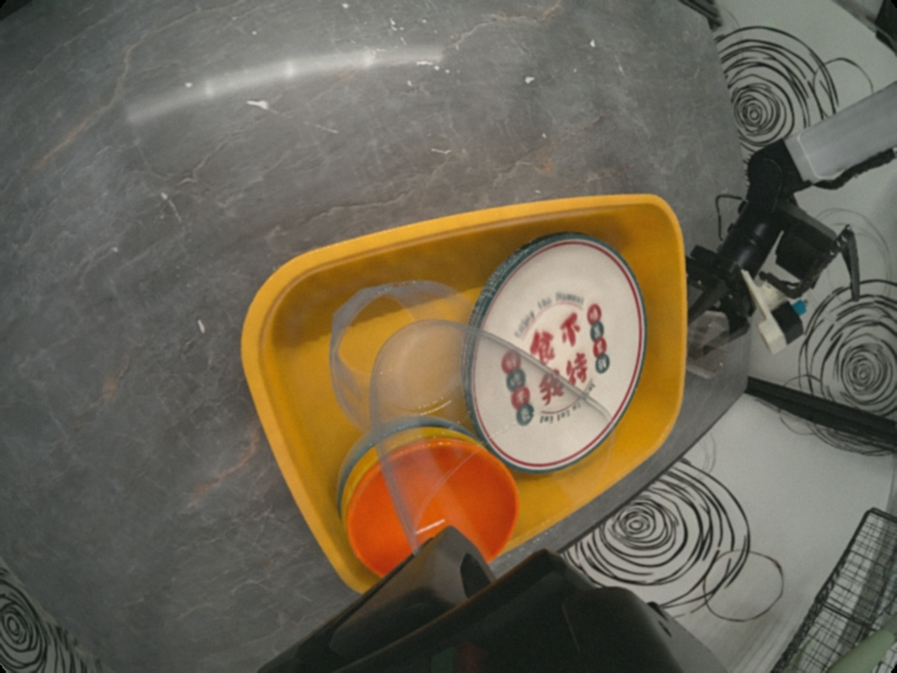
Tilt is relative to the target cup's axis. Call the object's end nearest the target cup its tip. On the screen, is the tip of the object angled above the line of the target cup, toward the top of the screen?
Yes

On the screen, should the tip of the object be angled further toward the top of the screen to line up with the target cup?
No

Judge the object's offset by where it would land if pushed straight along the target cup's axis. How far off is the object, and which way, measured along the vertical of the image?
3.4 mm toward the top

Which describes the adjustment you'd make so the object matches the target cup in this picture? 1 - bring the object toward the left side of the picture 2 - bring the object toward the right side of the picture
2
